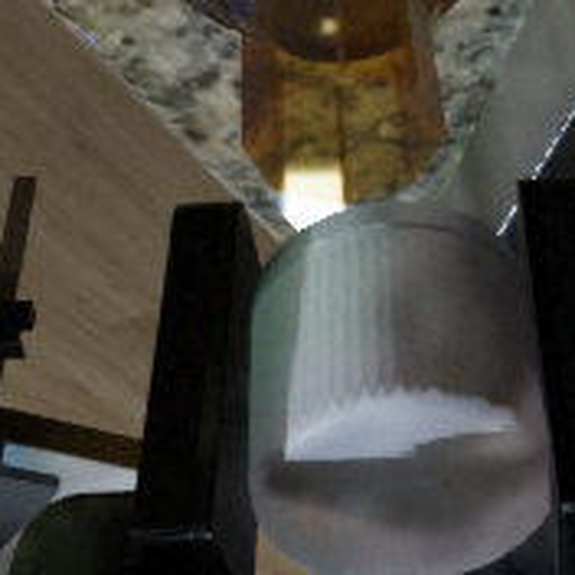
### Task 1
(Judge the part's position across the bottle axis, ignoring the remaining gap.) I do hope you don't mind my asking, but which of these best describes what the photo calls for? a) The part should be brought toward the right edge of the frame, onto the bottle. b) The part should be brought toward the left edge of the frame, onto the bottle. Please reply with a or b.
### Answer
b
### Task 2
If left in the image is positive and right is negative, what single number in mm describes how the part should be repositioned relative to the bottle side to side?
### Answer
+3.3 mm
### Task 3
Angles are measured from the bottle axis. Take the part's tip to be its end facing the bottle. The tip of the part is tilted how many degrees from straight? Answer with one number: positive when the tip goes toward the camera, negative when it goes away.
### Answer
-8.3°
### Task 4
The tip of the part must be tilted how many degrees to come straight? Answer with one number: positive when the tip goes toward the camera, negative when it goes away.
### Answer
+8.3°
